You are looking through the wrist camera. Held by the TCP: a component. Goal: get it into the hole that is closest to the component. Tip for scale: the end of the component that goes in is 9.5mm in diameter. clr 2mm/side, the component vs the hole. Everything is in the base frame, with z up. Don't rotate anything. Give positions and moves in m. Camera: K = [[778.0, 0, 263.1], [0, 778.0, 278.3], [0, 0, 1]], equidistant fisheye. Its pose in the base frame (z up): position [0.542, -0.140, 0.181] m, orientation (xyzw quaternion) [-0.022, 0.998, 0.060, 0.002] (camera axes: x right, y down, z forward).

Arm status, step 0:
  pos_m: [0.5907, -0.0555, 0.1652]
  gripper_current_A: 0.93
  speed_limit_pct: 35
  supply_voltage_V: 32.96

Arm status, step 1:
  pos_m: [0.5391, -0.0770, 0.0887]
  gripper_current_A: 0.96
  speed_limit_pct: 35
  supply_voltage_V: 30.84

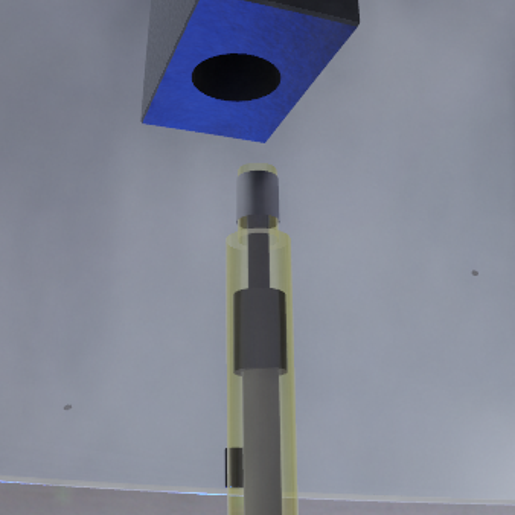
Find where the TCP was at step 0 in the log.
[0.5907, -0.0555, 0.1652]

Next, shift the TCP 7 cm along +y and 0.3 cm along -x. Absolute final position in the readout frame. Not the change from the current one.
[0.5361, -0.0070, 0.0887]

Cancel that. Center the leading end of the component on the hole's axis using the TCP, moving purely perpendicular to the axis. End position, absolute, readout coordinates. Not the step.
[0.5424, -0.0796, 0.0947]
